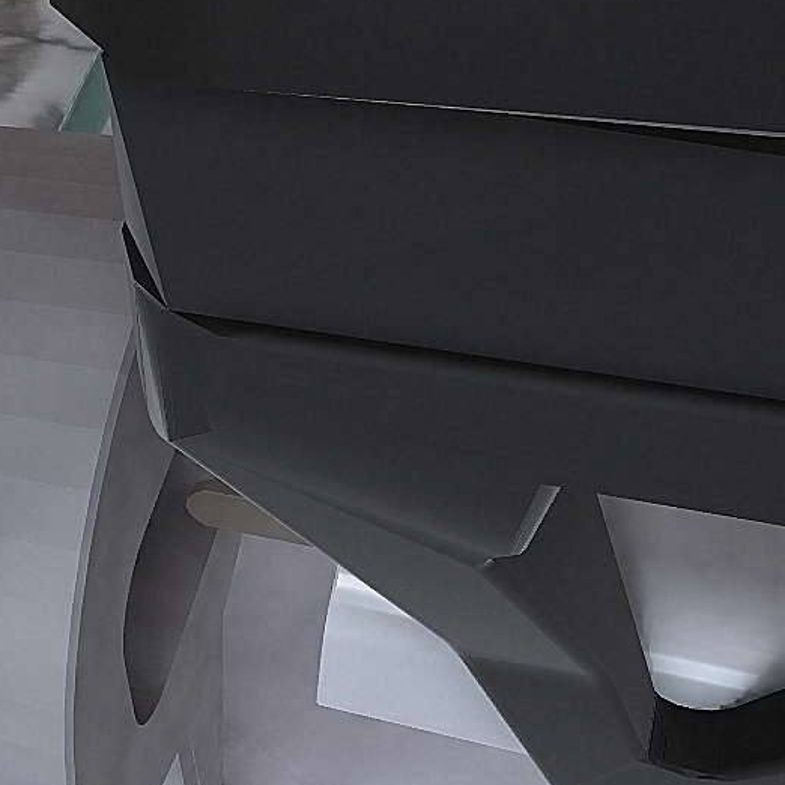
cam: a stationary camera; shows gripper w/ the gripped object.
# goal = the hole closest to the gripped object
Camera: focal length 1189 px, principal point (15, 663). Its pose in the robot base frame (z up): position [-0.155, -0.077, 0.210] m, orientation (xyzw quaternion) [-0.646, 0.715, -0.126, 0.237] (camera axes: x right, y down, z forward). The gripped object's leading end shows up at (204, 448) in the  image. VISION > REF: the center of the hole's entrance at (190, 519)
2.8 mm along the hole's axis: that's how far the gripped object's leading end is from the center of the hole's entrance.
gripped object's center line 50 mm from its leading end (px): (754, 546)
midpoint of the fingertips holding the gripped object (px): (665, 583)
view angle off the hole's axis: 78°
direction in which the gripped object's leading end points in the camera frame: [-0.93, -0.23, 0.30]
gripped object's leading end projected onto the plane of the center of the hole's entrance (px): (177, 443)
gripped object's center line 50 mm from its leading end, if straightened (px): (757, 539)
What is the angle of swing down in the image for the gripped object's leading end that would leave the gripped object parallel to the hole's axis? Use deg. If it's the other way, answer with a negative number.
1
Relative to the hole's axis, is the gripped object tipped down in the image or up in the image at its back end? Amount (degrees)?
down, 1°
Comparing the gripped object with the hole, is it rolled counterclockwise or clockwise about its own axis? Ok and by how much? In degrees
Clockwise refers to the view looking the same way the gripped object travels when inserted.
counterclockwise, 2°
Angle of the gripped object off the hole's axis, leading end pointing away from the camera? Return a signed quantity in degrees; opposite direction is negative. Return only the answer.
-1
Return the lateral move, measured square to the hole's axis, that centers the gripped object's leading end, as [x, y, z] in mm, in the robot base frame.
[1.7, -0.7, -15.6]
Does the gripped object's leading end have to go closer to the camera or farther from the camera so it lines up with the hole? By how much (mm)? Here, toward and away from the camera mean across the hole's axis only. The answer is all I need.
farther, 13.7 mm
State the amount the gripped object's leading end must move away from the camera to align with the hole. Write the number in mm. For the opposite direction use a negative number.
13.7
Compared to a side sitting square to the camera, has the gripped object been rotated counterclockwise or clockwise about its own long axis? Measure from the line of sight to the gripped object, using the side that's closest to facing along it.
clockwise
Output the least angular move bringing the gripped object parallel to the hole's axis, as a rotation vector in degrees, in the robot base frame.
[-1, 0, 0]
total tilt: 1°
